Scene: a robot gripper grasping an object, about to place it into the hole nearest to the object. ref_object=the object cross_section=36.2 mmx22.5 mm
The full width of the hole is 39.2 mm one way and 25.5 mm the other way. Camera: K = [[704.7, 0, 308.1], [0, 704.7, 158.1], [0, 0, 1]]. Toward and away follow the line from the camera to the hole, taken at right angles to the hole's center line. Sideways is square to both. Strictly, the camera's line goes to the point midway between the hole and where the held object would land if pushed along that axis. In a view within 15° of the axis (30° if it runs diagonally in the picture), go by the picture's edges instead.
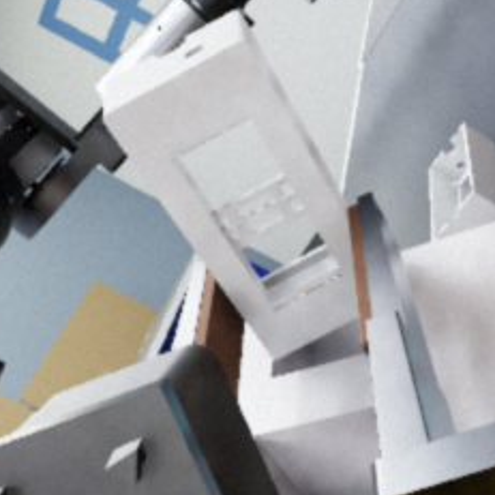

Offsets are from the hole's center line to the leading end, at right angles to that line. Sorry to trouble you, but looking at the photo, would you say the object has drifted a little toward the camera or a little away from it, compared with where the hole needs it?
away
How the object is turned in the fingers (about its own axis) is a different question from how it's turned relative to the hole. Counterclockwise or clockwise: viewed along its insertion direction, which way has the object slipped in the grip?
It has slipped counterclockwise in the grip.
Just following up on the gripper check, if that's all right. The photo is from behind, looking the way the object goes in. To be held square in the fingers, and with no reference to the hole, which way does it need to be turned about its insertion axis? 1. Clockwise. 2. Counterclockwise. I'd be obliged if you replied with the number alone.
1
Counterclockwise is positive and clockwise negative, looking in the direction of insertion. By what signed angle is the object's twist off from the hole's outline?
+18°
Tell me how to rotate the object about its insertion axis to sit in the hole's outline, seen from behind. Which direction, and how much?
Clockwise, 18 degrees
